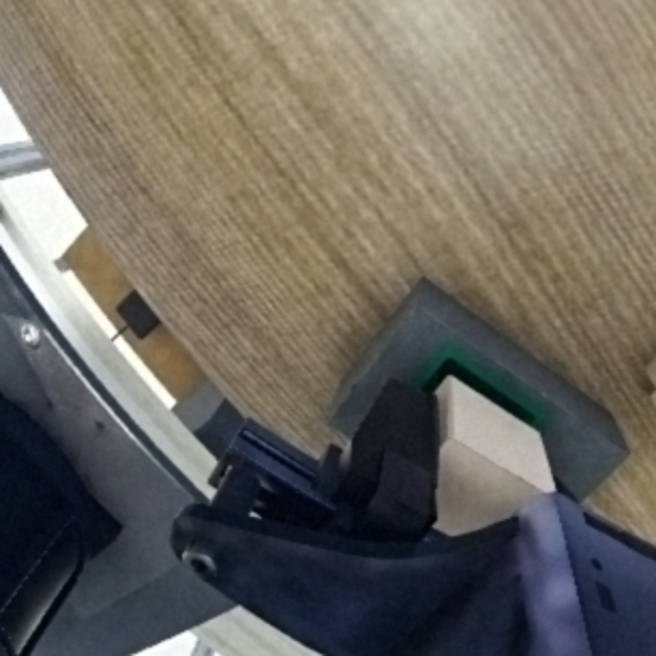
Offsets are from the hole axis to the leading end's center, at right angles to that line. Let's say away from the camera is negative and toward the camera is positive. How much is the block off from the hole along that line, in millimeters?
+1.6 mm
